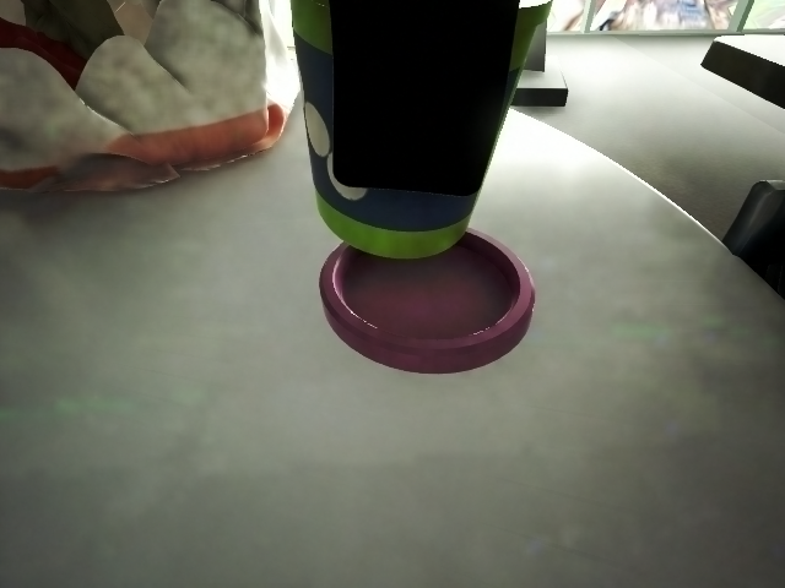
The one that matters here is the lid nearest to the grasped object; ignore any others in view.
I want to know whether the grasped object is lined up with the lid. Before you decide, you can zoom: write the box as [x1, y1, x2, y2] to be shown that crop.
[250, 70, 640, 460]
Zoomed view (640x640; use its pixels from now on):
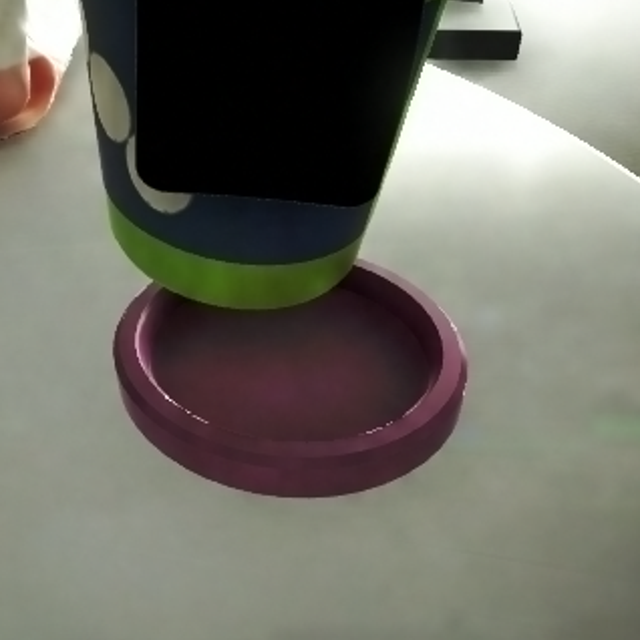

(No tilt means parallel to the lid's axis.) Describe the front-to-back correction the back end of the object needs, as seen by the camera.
Leaning away from the camera

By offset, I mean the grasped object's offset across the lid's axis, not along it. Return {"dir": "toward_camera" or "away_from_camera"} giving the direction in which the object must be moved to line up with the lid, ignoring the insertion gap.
{"dir": "toward_camera"}

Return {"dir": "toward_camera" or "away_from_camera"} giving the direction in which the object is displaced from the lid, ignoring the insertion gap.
{"dir": "away_from_camera"}

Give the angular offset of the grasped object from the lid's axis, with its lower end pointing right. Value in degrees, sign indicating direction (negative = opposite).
-7
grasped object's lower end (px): [233, 227]
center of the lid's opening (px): [287, 331]
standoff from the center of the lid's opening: 9.6 mm
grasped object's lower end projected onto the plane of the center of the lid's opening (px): [234, 283]
